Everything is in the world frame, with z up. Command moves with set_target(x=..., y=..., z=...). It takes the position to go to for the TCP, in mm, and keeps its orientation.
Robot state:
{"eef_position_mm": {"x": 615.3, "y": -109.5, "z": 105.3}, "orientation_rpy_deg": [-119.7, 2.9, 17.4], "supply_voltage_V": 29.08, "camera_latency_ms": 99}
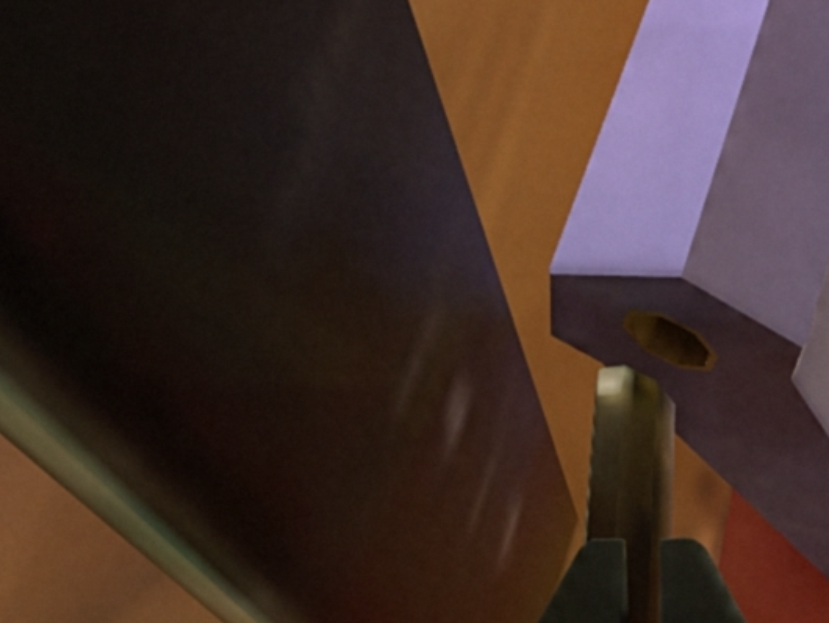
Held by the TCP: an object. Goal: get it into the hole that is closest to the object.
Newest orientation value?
[-119.7, 2.9, 17.4]
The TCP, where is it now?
{"x": 615.3, "y": -109.5, "z": 105.3}
